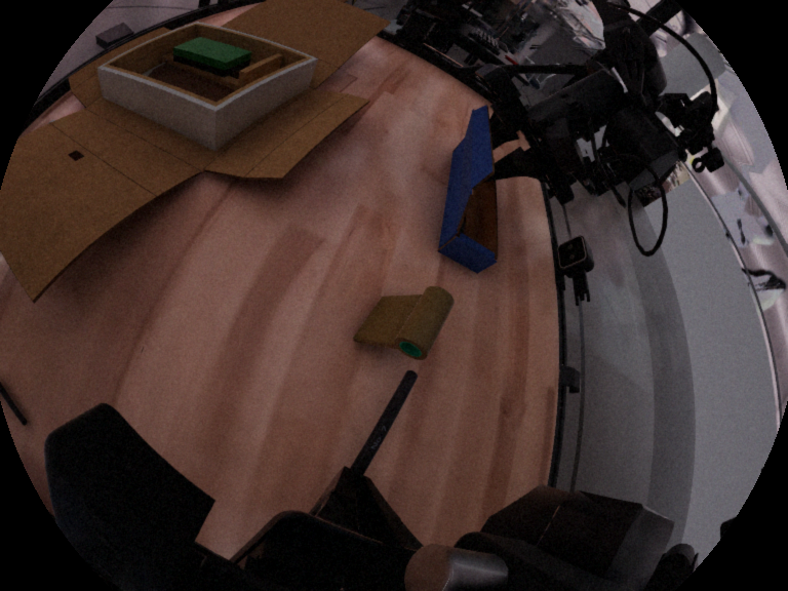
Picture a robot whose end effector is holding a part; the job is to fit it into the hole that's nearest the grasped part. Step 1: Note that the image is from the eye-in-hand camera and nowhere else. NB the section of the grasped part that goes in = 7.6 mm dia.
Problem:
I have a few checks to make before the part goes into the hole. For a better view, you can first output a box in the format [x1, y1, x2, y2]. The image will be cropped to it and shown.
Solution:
[350, 300, 460, 410]
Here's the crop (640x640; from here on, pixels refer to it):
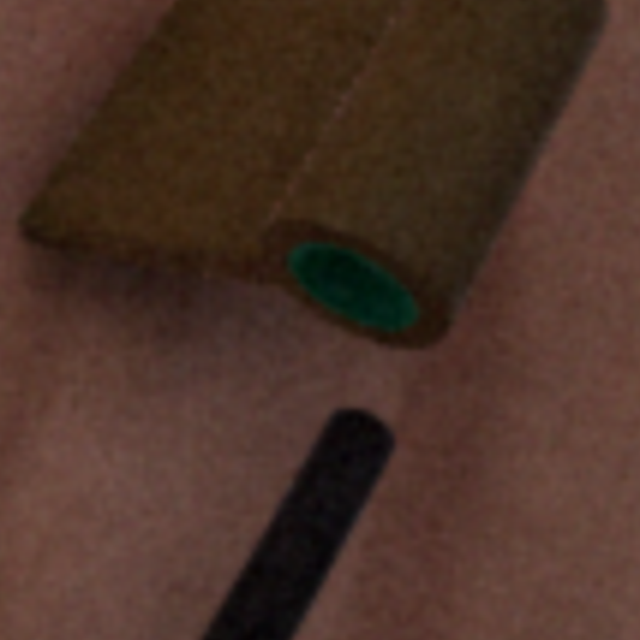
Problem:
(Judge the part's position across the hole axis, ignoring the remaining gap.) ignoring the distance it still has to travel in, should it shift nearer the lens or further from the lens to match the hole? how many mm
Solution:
nearer the lens, 6 mm
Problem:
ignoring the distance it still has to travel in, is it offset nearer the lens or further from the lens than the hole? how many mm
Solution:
further from the lens, 6 mm
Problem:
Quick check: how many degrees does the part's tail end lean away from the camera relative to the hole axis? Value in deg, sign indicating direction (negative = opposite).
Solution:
4
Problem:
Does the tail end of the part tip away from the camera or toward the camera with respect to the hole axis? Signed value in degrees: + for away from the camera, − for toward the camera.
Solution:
4
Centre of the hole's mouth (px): [352, 287]
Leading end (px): [371, 415]
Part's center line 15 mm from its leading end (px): [298, 548]
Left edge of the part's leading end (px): [339, 399]
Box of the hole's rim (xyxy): [296, 248, 409, 325]
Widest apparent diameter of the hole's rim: 126 px
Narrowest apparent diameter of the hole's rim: 53 px
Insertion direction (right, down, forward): [0.47, -0.69, 0.54]
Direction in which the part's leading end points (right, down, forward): [0.47, -0.74, 0.48]
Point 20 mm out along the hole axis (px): [251, 459]
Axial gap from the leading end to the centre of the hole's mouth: 8 mm
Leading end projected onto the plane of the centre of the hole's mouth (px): [408, 348]
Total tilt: 5°
